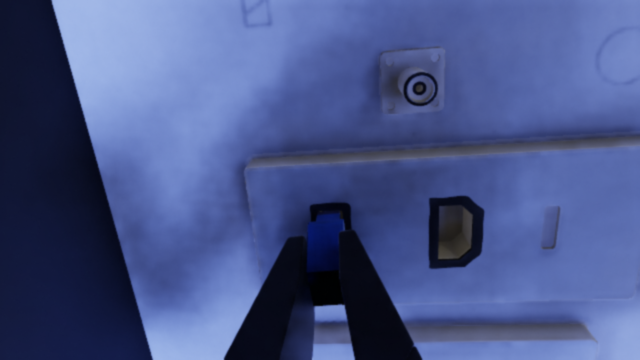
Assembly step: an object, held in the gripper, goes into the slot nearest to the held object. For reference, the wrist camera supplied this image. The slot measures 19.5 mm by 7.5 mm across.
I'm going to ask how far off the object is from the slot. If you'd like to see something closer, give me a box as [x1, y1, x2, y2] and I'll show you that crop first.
[270, 160, 430, 320]
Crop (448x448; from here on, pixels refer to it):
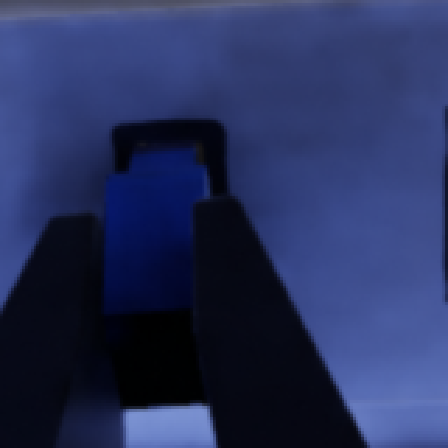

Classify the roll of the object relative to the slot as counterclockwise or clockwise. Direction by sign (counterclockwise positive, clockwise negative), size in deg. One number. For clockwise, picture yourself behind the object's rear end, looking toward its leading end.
3

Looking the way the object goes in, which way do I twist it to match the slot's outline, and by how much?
Clockwise, 3°

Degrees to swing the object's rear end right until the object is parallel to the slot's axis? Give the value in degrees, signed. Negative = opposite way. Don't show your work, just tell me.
0

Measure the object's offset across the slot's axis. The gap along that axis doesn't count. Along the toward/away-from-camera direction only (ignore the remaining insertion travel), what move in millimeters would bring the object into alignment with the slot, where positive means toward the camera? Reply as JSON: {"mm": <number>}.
{"mm": -1.9}

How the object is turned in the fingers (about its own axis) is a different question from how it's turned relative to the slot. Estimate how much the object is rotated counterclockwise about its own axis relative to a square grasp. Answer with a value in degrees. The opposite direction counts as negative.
-1

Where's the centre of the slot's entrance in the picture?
(174, 222)

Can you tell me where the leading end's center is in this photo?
(175, 221)

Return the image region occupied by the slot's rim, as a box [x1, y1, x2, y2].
[133, 140, 214, 299]

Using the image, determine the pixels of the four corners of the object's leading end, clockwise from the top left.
(132, 145), (195, 139), (216, 293), (156, 298)

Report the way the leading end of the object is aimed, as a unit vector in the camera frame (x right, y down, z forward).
[0.07, -0.33, 0.94]

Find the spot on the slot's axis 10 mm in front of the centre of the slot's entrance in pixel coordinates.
(170, 269)

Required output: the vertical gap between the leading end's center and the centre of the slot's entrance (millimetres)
3.2

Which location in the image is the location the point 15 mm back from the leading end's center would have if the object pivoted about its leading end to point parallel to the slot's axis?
(168, 297)

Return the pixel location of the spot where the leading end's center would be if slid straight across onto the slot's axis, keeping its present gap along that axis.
(173, 236)

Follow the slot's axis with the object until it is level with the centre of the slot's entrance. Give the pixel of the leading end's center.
(176, 207)
